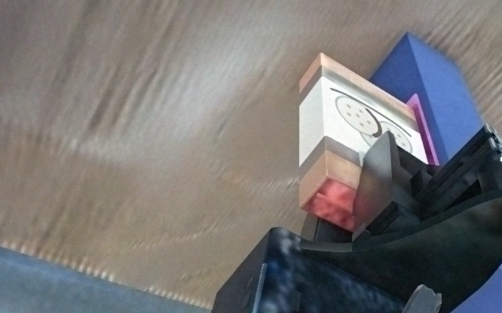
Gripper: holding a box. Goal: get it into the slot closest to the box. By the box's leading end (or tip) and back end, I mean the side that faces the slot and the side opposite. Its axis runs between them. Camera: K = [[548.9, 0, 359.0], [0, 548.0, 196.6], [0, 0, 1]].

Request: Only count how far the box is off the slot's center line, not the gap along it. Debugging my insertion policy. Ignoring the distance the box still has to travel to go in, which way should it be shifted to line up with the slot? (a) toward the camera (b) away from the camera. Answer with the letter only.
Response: b
